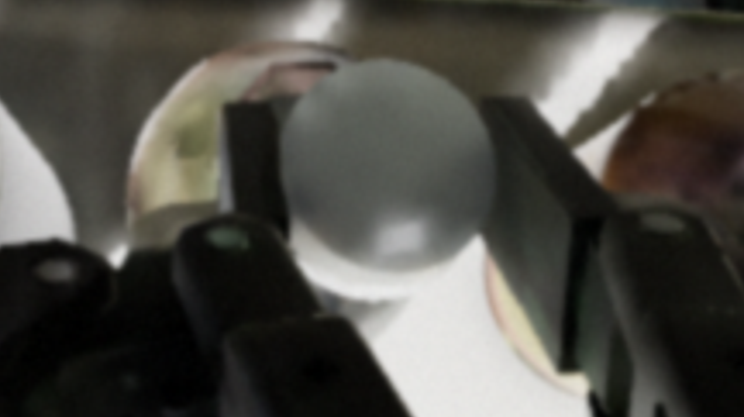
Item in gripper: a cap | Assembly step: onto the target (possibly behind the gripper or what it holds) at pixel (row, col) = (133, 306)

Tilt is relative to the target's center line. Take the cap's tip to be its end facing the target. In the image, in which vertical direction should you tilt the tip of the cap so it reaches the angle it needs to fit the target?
Up
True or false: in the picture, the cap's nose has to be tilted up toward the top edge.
True
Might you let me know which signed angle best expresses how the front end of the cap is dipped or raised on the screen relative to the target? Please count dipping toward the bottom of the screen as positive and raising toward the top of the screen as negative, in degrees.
+4.2°
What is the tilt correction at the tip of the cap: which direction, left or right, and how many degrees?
Right, 2.8°
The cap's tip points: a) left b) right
a
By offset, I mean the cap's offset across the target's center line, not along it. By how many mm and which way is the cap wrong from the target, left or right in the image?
8.3 mm right
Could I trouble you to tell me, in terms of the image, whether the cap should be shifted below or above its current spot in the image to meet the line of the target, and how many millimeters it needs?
Above, 10.9 mm
